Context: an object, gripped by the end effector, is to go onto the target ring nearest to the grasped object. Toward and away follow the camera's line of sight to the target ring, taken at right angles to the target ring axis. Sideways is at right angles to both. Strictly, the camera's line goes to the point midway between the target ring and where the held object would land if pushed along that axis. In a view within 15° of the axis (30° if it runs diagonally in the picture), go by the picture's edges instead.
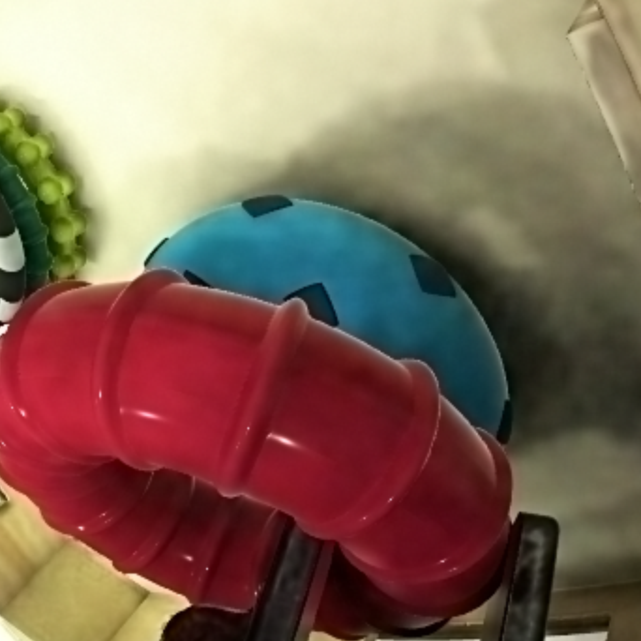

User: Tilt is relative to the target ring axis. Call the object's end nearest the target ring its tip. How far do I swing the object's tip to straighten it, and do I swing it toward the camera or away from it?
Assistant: 11.2°, away from the camera

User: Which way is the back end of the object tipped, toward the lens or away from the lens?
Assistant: Away from the lens

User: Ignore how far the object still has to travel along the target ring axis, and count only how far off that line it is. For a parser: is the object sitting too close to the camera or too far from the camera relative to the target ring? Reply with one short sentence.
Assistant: It is too close to the camera.

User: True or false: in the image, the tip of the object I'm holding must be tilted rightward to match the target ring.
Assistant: True
